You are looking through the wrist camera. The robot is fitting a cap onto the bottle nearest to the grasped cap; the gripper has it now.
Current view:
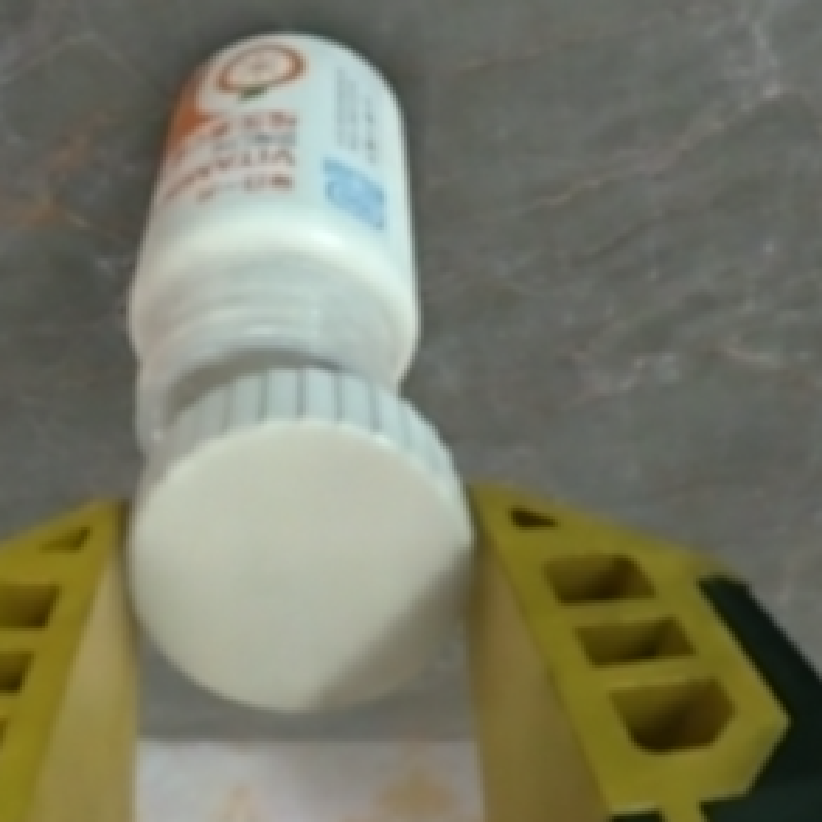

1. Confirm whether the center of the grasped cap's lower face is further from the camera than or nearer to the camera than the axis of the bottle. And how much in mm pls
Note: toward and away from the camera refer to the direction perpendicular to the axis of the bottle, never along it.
further, 0.5 mm
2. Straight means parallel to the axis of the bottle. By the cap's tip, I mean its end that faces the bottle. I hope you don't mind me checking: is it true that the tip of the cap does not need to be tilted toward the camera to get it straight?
No
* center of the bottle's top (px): [264, 439]
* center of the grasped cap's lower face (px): [300, 518]
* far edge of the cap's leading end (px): [293, 648]
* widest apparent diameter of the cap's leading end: 321 px
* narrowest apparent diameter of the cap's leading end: 279 px
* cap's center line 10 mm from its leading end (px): [299, 559]
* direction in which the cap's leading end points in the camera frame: [-0.01, -0.36, 0.93]
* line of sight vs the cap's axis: 29°
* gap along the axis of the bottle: 12.7 mm
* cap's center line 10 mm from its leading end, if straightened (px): [298, 583]
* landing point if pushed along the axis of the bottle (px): [302, 443]
